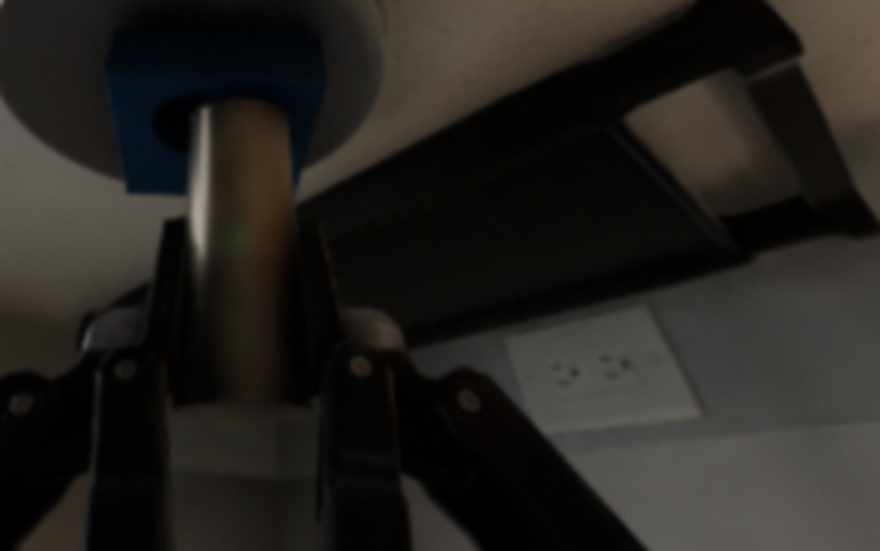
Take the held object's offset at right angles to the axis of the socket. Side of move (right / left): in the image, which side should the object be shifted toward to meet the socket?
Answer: Left
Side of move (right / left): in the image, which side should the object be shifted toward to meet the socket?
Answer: Left
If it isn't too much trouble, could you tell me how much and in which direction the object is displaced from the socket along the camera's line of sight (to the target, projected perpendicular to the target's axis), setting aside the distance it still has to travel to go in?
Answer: 4.5 mm toward the camera
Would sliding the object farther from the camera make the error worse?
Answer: No
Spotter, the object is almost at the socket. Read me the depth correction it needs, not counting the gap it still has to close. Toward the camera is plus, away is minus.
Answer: -4.5 mm
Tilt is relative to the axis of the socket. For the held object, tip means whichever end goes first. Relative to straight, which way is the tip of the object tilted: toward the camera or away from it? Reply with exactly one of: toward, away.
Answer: toward
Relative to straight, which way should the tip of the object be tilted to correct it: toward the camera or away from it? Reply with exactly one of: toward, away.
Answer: away
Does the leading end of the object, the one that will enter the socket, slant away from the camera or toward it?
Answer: toward
